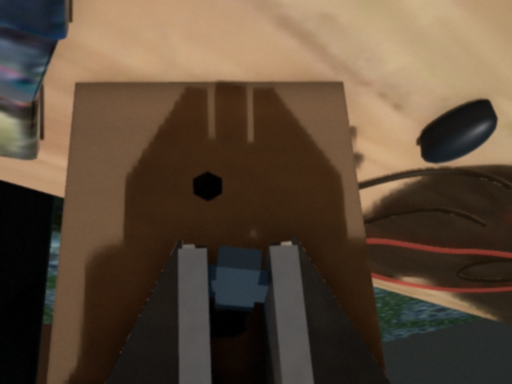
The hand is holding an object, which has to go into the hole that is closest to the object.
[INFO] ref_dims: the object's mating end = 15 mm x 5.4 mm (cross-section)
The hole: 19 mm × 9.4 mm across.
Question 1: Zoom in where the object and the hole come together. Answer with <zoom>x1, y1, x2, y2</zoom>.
<zoom>120, 164, 340, 384</zoom>
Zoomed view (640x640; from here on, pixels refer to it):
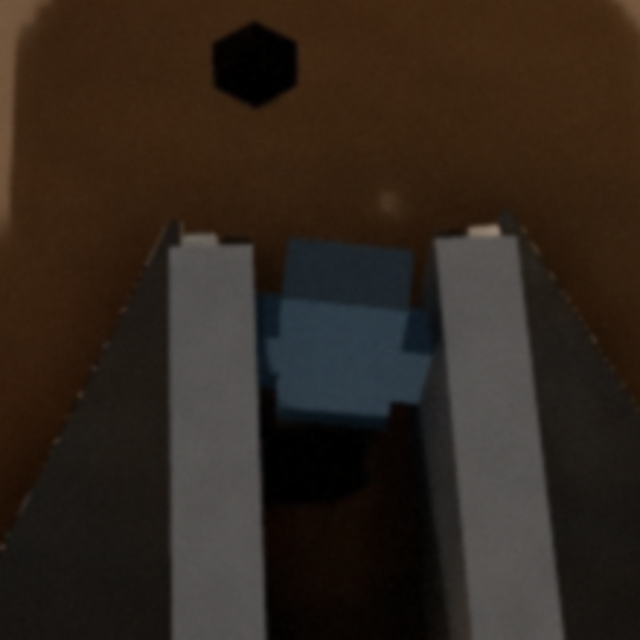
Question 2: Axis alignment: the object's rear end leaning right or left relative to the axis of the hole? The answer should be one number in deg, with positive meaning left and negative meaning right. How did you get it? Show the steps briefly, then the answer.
Leading end at (333, 394)
20 mm back along its center line: (346, 291)
If it were straight, that would be at (344, 316)
The difference has a component of 1.7 px right
At about 13.76 px/mm, that's 1.7 / 13.76 = 0.1 mm
Its rear end leans asin(0.1 / 20) = 0° that way
=> 0
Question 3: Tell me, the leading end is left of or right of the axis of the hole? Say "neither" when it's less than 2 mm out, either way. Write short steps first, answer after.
Leading end at (333, 394), hole at (263, 450)
Gap along the axis ≈ 8.5 mm
Pushed straight in, it lands at (330, 422)
Its miss has a component of 65.8 px right
Scale that way ≈ 11.57 px/mm
Offset = 65.8 / 11.57 = 5.7 mm
=> Right
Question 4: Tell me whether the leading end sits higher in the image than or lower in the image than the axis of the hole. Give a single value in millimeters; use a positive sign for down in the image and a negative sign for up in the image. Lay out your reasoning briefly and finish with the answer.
Leading end at (333, 394), hole at (263, 450)
Gap along the axis ≈ 8.5 mm
Pushed straight in, it lands at (330, 422)
Its miss has a component of 29.3 px up in the image
Scale that way ≈ 11.4 px/mm
Offset = 29.3 / 11.4 = 2.6 mm
=> -2.6
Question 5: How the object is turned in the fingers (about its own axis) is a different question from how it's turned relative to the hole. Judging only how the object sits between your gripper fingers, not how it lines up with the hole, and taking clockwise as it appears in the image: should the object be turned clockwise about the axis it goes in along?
No
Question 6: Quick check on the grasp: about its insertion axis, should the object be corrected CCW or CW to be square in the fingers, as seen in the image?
CCW
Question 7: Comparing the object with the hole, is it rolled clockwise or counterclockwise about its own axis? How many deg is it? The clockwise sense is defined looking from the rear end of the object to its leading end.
8° clockwise
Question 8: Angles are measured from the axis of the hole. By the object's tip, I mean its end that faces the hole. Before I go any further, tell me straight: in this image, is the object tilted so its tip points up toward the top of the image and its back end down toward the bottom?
No
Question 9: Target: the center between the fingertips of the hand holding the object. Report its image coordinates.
(336, 327)
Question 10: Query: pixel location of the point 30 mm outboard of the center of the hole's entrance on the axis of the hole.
(264, 342)
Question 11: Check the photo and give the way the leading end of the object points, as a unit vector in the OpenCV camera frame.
[-0.07, 0.53, 0.85]
